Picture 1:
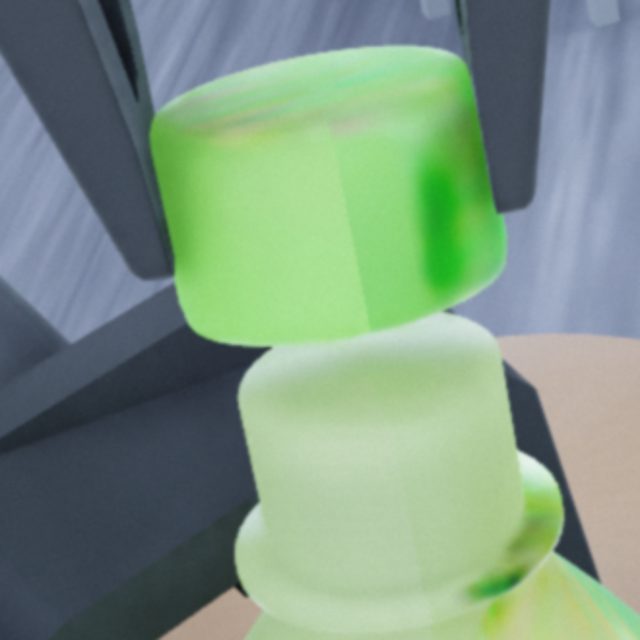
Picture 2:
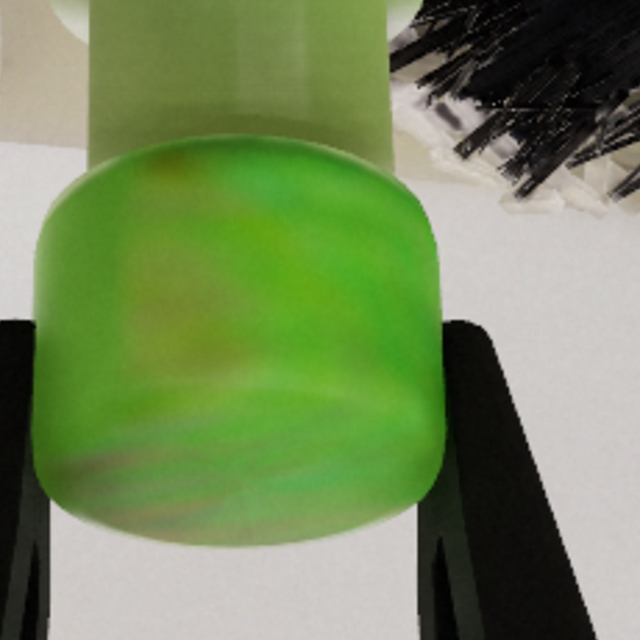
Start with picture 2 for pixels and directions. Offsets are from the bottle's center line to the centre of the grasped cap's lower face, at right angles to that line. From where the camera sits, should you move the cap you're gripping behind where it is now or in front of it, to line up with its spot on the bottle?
Behind
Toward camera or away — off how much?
3.7 mm toward the camera.
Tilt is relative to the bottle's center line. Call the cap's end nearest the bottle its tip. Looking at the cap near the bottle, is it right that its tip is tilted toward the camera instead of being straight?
No
